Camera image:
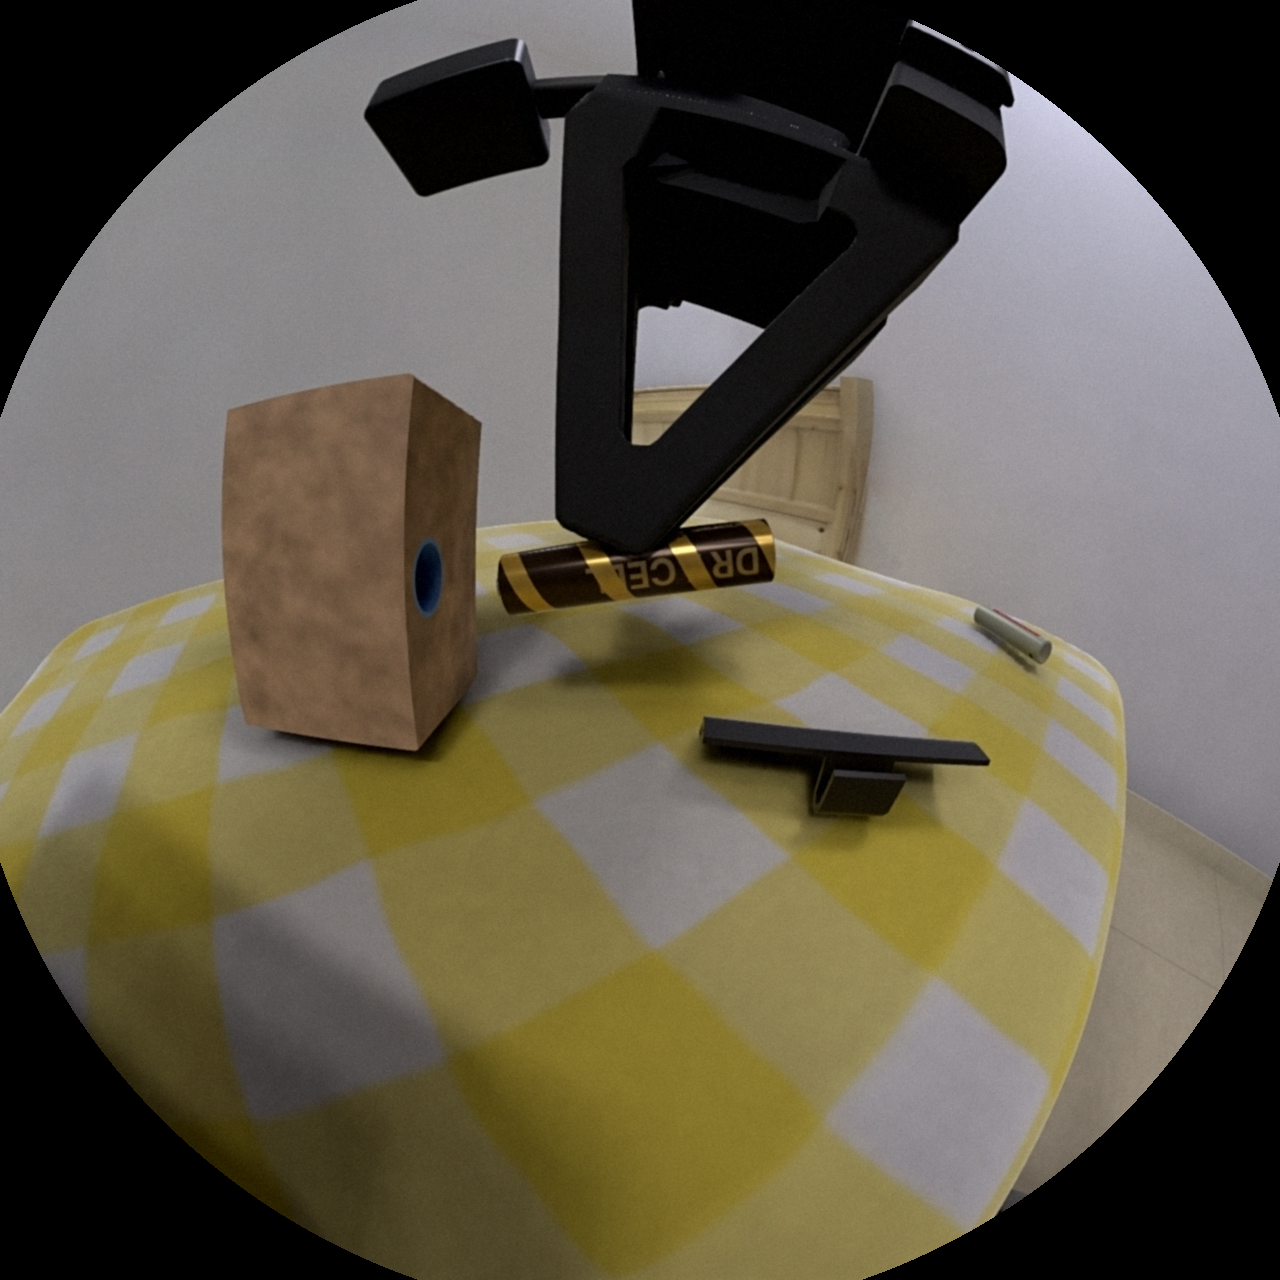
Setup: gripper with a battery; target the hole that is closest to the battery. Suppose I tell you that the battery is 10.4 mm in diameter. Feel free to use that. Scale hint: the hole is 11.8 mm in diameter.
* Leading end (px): (500, 586)
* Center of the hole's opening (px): (429, 577)
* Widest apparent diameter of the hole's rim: 70 px
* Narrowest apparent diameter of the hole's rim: 26 px
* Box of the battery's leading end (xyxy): [488, 557, 510, 616]
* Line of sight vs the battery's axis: 70°
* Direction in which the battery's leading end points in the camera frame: [-0.99, 0.13, 0.06]
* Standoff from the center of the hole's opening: 12.6 mm
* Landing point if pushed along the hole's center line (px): (431, 585)
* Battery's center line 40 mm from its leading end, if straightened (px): (739, 598)
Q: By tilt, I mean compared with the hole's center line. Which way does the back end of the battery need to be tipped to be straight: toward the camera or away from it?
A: The back end needs to be tipped away from the camera.
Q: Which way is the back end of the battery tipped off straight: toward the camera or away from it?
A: The back end is tipped toward the camera.
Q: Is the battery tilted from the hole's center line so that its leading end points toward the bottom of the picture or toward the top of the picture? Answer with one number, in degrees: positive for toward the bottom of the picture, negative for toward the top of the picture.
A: 11
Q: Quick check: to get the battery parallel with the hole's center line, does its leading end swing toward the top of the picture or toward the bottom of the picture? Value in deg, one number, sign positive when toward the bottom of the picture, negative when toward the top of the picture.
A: -11
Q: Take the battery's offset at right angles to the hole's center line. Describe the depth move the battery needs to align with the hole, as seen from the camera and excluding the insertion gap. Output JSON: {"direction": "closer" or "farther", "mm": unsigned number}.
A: {"direction": "closer", "mm": 1.0}
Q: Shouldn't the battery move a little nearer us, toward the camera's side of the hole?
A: Yes
